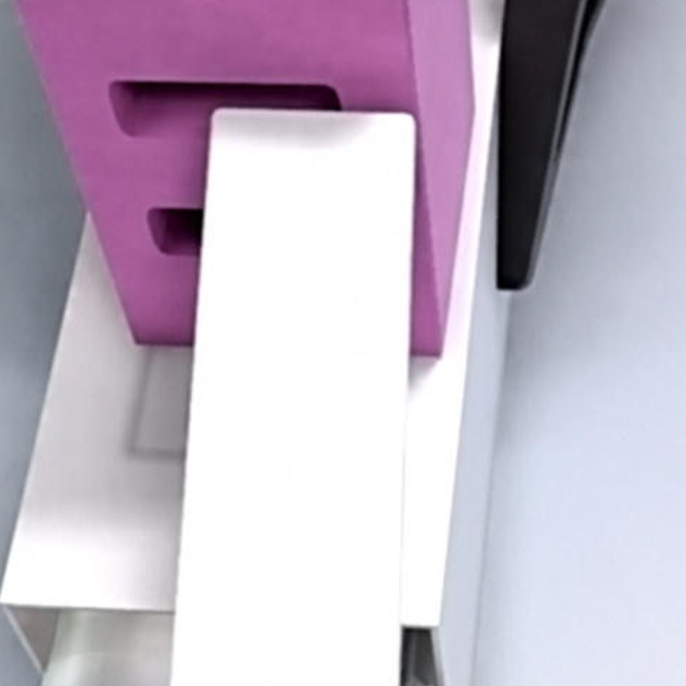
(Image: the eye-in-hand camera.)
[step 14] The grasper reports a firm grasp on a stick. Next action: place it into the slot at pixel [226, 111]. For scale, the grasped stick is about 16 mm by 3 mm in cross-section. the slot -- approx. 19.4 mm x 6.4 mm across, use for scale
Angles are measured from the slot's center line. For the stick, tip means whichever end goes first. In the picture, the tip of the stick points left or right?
left

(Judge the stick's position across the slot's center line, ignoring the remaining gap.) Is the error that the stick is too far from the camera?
No

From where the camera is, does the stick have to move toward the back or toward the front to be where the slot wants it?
back

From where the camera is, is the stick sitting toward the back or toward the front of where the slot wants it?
front

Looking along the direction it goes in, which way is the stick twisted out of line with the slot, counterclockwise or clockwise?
It's twisted 6° clockwise out of line.

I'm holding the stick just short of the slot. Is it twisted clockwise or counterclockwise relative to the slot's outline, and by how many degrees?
Clockwise, 6 degrees.

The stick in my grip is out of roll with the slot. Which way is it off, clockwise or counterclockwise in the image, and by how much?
Clockwise, by 6°.

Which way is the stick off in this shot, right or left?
It's off to the right.

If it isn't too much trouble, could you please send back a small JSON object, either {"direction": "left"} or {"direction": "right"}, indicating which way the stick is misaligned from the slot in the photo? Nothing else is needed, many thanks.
{"direction": "right"}

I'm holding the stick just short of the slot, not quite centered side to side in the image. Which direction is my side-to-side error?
Rightward.

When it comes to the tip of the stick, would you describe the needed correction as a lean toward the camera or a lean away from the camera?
Away

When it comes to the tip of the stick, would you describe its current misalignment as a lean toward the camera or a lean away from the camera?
Toward

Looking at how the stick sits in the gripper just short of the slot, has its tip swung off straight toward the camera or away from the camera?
Its tip has swung 4° toward the camera.
